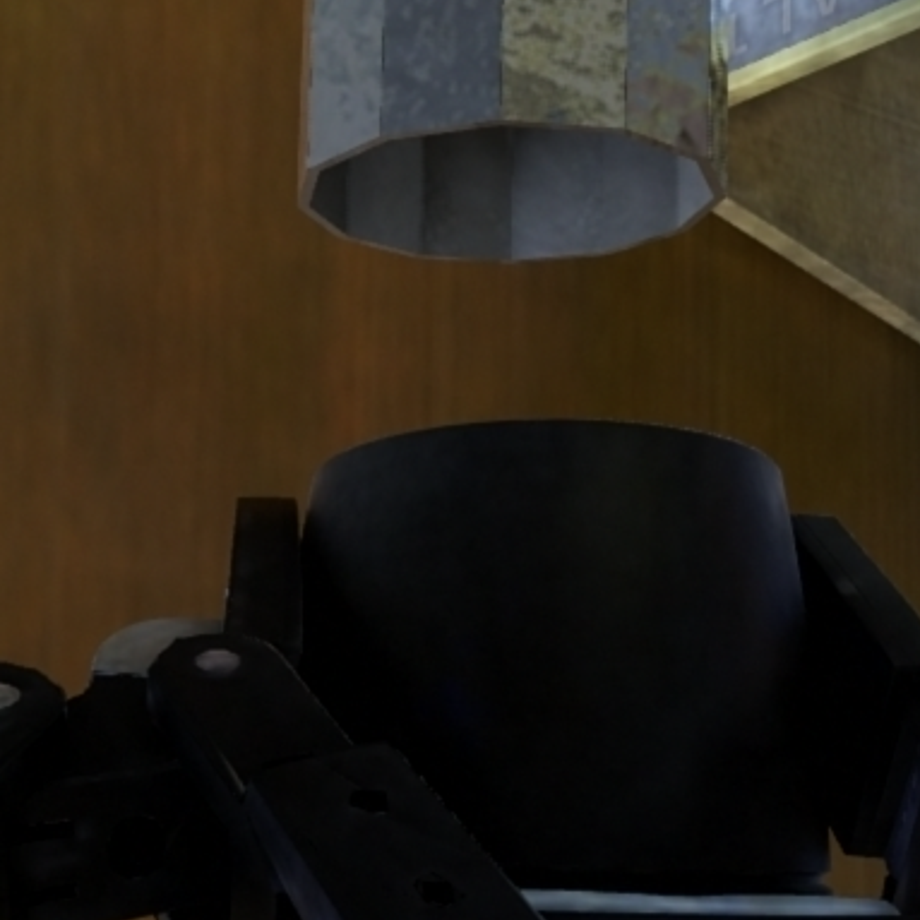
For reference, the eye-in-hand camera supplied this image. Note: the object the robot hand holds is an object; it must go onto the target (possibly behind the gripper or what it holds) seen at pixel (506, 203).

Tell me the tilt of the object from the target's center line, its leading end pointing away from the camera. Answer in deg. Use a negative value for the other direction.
+5

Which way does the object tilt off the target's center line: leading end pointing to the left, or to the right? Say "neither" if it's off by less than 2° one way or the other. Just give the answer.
neither

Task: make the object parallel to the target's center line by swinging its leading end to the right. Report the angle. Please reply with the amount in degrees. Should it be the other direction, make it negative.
+1

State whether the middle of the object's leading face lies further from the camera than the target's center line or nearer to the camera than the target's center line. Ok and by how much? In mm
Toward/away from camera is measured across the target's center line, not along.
7.4 mm nearer

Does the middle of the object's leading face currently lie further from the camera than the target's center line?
no
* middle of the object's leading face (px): (540, 479)
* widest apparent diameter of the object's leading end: 469 px
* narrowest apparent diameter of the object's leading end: 111 px
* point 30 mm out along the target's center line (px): (503, 453)
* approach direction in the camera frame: [0.02, -1.00, 0.08]
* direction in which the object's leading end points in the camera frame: [0.02, -0.98, 0.17]
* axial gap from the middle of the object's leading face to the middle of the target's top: 34.2 mm
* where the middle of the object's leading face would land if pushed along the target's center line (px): (543, 180)
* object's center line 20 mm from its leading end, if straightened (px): (538, 659)
